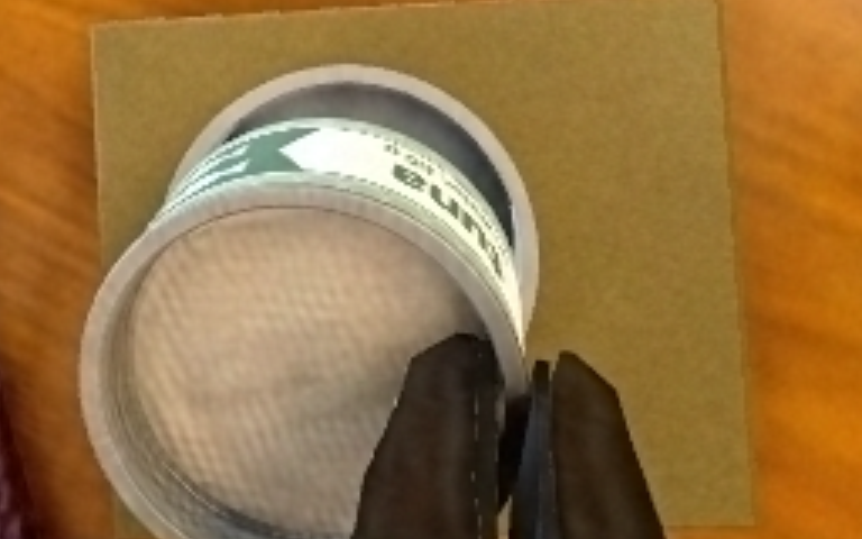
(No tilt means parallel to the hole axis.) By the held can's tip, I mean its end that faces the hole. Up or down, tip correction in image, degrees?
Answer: Down 13°

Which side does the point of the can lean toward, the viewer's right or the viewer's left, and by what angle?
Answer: The viewer's right, 3°
